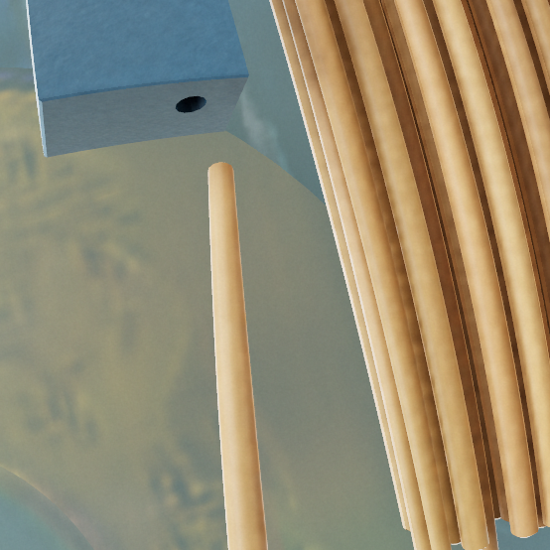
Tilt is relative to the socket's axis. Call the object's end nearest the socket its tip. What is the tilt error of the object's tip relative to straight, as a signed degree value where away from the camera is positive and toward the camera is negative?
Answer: +17°

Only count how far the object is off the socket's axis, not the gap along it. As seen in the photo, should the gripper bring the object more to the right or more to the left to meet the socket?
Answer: It should bring it more to the left.

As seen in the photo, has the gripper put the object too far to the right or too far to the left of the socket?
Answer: It has put it too far to the right.

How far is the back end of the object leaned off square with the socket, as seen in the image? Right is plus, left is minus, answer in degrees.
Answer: -8°

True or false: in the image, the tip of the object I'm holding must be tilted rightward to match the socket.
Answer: False

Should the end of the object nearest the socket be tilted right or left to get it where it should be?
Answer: left

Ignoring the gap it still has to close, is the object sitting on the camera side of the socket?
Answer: No

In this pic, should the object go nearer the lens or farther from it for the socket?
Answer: Nearer
